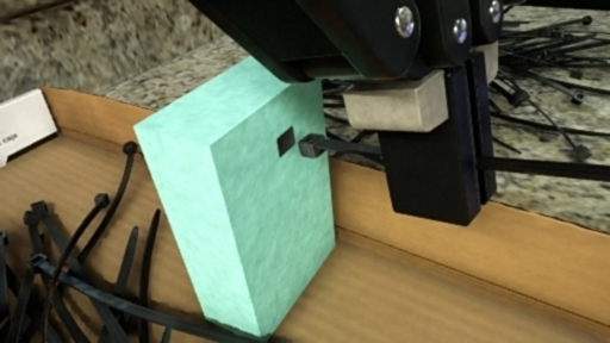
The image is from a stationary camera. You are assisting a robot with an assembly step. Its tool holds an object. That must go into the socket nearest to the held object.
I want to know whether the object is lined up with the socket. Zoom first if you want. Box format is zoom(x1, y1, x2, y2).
zoom(250, 60, 400, 210)
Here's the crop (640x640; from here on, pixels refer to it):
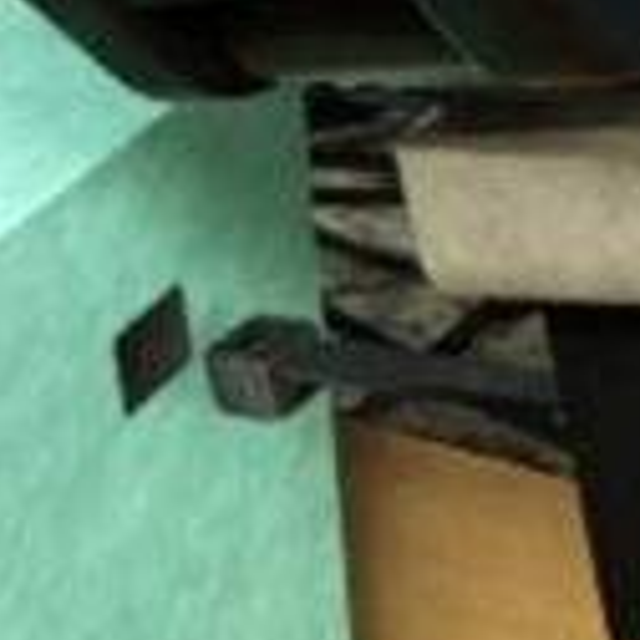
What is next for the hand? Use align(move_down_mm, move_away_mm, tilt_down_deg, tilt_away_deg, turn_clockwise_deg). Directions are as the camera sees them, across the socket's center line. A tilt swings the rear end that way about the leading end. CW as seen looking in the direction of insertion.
align(0.5, 2.1, 4, 14, 1)
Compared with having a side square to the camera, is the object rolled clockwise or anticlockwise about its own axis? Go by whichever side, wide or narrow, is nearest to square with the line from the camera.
anticlockwise
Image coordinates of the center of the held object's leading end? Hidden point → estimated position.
(230, 360)
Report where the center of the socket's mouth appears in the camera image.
(153, 349)
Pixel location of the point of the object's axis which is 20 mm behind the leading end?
(441, 389)
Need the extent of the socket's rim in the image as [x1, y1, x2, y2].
[114, 282, 190, 417]
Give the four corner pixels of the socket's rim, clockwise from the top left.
(114, 339), (179, 282), (190, 358), (127, 417)
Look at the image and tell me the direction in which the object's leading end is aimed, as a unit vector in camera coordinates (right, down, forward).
[-0.73, -0.14, 0.67]
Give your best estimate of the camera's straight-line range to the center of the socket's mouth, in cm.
14.7 cm
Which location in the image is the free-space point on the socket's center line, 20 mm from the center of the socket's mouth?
(377, 401)
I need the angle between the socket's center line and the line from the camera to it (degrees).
58.5°
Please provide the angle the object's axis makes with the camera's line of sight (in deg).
47.4°
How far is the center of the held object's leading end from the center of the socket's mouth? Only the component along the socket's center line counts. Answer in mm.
8.2 mm
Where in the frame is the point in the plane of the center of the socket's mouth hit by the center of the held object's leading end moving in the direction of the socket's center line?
(141, 340)
